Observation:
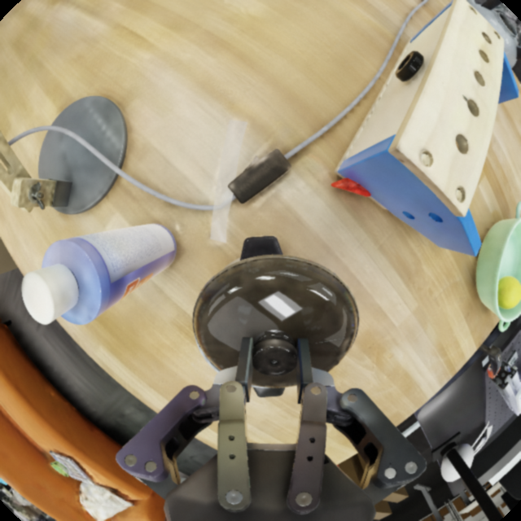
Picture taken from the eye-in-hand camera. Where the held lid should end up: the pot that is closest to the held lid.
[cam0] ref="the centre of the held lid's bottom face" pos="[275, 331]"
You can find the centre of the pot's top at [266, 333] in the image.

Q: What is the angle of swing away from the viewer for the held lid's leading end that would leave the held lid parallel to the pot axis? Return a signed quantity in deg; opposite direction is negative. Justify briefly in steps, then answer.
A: If it were straight, the held lid would be seen about 29° from end-on
It's seen about 41° from end-on
Its back end leans 41 - 29 = 12° away from the viewer, so its leading end points toward the viewer
Answer: 12

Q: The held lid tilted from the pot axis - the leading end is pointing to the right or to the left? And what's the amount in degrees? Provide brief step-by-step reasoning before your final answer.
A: Leading end at [275, 331]
30 mm back along its center line: [275, 360]
If it were straight, that would be at [279, 353]
The difference has a component of 4.9 px to the left
At about 1.56 px/mm, that's 4.9 / 1.56 = 3.1 mm
Its back end leans asin(3.1 / 30) = 6° that way, so its leading end points to the right
Answer: Right, 6°

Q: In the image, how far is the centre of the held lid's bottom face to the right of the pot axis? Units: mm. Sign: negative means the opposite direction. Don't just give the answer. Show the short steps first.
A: Leading end at [275, 331], pot at [266, 333]
Gap along the axis ≈ 20.5 mm
Pushed straight on, it lands at [274, 319]
Its miss has a component of 8.9 px to the right
Scale that way ≈ 1.21 px/mm
Offset = 8.9 / 1.21 = 7.4 mm
Answer: 7.4

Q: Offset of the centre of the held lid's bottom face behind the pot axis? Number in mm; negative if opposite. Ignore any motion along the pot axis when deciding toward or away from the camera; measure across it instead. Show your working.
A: Leading end at [275, 331], pot at [266, 333]
Gap along the axis ≈ 20.5 mm
Pushed straight on, it lands at [274, 319]
Its miss has a component of 12.6 px toward the viewer
Scale that way ≈ 1.06 px/mm
Offset = 12.6 / 1.06 = 11.9 mm
Answer: -11.9
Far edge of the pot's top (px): [273, 388]
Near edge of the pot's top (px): [257, 260]
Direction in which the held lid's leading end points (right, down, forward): [0.06, -0.41, 0.91]
